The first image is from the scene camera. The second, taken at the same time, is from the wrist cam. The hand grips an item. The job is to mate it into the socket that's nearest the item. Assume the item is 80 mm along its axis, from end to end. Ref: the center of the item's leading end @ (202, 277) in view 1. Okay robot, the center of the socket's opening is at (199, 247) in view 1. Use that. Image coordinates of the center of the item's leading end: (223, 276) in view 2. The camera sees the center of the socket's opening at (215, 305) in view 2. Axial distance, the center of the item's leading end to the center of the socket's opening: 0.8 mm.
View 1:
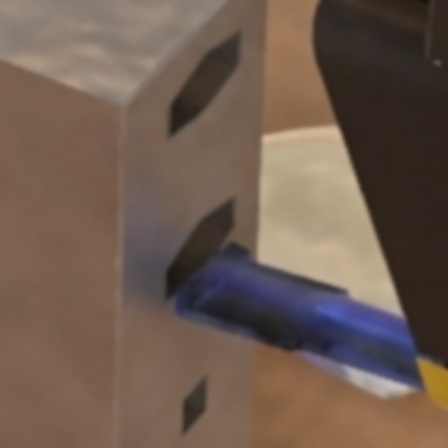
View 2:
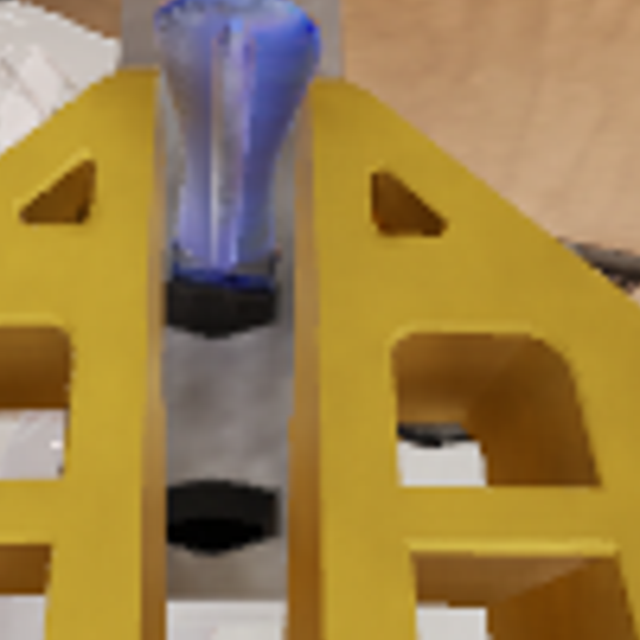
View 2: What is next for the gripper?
Swing the item's tail end 3.4° up in the image, pivoting on its leading end. Move the item 1 mm left and 3 mm down in the image. Then guide it straight in.

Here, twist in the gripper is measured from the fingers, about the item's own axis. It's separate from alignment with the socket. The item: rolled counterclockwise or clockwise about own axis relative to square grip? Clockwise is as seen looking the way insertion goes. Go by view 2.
clockwise

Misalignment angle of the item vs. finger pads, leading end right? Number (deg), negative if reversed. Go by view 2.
0.0
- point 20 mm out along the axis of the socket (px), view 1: (378, 317)
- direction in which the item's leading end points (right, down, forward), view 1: [-0.86, -0.28, 0.42]
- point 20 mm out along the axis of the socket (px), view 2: (216, 256)
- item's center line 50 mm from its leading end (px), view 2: (230, 152)
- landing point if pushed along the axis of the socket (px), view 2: (223, 278)
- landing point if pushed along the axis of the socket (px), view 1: (194, 274)

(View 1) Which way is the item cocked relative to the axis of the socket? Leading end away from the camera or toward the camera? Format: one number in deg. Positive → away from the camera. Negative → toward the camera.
2.4

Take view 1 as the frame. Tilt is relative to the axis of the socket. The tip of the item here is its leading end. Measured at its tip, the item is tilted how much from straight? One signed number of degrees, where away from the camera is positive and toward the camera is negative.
+2.4°
